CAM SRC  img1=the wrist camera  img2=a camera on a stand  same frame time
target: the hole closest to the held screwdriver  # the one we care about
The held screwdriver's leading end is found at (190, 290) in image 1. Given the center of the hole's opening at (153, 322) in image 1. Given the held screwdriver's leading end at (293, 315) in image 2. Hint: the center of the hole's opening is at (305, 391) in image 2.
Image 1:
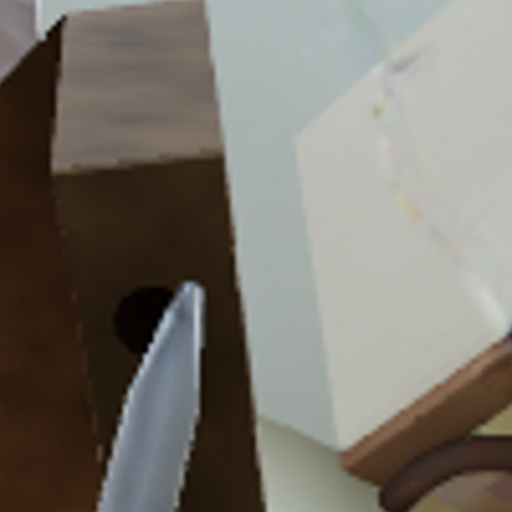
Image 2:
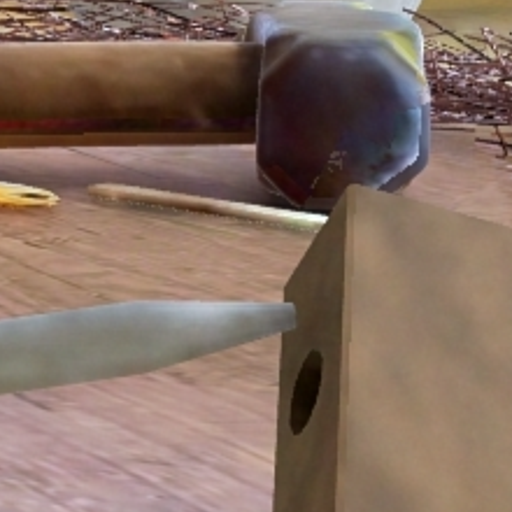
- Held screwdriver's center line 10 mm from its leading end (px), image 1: (166, 382)
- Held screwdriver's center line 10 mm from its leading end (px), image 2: (164, 333)
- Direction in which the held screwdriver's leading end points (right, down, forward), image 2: [0.96, -0.16, 0.22]
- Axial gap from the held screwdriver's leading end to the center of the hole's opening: 2.5 mm
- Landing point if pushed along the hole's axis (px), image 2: (324, 324)
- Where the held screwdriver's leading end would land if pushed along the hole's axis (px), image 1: (189, 276)

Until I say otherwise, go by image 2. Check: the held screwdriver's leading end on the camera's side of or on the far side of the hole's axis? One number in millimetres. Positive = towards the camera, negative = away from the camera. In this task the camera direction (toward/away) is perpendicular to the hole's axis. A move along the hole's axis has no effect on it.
0.2

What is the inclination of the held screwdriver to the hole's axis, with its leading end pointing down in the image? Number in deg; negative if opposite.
-22

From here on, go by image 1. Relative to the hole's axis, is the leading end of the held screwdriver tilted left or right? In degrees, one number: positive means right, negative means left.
13

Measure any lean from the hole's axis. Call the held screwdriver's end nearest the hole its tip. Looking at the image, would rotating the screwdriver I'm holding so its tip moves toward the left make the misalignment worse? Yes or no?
No
